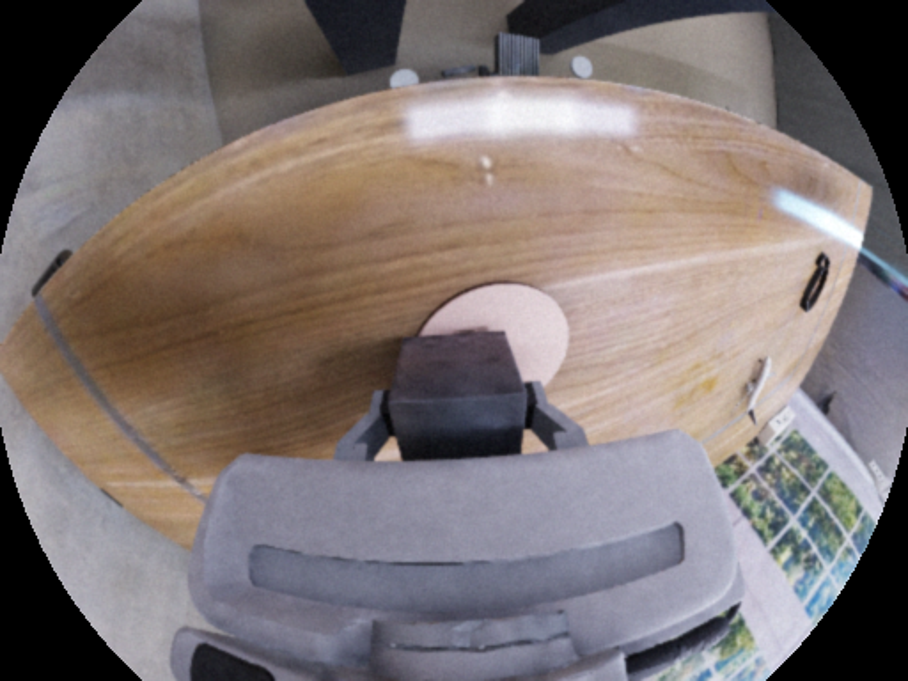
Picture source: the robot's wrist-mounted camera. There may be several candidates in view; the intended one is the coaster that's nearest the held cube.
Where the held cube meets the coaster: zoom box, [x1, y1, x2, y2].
[160, 160, 630, 630]
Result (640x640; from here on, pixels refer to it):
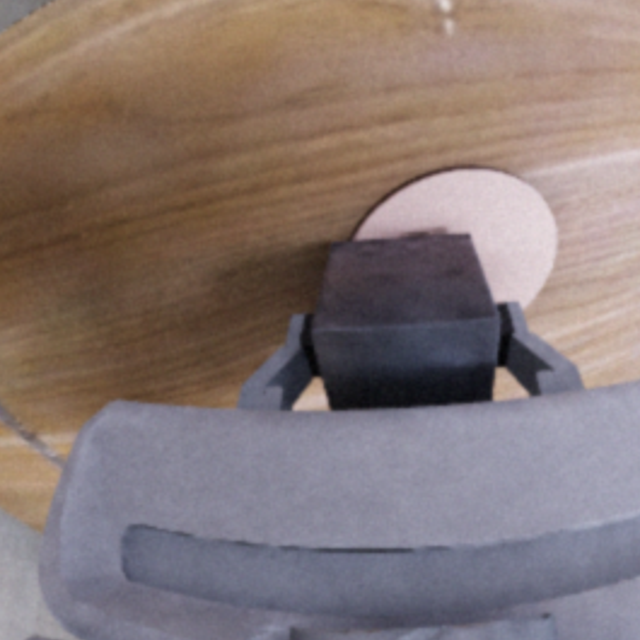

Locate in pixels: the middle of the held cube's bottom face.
(405, 296)

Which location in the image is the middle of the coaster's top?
(456, 273)

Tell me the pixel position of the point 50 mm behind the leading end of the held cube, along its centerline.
(409, 386)

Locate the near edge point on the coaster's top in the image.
(423, 178)

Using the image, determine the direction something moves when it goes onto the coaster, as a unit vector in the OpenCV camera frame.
[-0.20, -0.57, 0.80]

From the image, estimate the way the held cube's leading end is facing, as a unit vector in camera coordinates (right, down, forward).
[-0.02, -0.47, 0.88]

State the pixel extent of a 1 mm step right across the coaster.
2.3

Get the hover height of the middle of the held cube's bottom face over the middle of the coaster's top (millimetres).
8 mm

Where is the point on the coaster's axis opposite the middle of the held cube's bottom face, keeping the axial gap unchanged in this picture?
(462, 286)

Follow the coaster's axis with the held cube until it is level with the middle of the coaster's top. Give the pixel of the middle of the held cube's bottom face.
(400, 283)

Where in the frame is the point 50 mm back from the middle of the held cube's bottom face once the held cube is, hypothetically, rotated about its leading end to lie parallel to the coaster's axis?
(436, 396)

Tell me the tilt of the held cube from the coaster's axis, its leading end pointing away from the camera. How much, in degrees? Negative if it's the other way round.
10

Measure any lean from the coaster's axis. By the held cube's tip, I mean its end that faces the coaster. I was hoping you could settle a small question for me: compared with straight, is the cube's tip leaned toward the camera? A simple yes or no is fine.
No

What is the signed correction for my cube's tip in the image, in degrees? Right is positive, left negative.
-7°

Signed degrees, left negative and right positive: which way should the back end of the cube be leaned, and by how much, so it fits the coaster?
+7°

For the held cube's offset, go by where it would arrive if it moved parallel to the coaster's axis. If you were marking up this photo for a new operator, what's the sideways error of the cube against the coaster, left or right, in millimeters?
Left, 23 mm
